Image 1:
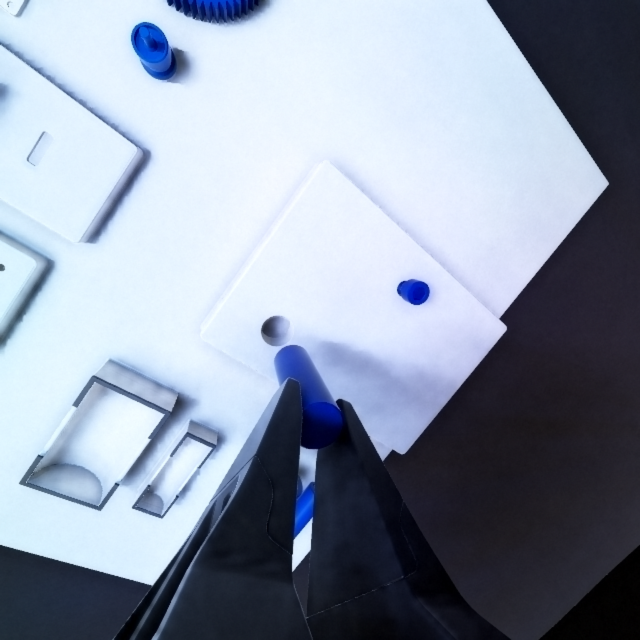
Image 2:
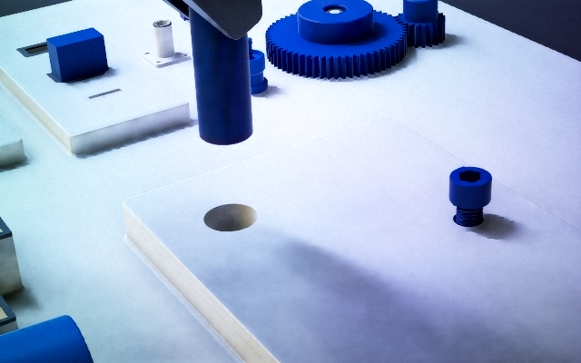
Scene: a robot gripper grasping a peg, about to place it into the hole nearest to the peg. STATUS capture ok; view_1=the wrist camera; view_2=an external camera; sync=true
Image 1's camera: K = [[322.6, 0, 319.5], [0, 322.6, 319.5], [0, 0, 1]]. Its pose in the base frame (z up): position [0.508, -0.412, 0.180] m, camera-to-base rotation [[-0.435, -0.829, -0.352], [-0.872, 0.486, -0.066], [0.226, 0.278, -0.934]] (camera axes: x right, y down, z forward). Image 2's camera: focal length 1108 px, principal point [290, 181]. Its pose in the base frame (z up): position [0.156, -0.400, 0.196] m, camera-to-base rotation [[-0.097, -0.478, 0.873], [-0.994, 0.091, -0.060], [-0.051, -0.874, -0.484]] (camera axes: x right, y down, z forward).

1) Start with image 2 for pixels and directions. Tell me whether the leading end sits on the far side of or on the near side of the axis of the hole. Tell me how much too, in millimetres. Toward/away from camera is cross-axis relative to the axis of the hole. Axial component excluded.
5 mm to the near side
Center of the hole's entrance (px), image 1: [277, 331]
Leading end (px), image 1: [291, 361]
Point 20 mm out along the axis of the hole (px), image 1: [282, 344]
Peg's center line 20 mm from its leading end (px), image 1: [300, 382]
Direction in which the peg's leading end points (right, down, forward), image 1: [-0.24, -0.27, 0.93]
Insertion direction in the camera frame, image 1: [-0.23, -0.28, 0.93]
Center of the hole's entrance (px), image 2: [230, 217]
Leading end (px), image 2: [226, 133]
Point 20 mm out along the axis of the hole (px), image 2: [225, 160]
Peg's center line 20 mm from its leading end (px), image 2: [221, 71]
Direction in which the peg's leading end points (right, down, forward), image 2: [0.04, 0.87, 0.48]
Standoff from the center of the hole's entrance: 31 mm
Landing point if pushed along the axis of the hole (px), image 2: [234, 224]
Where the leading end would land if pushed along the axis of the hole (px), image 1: [283, 337]
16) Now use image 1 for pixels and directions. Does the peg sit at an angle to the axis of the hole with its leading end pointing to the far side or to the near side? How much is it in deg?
0°
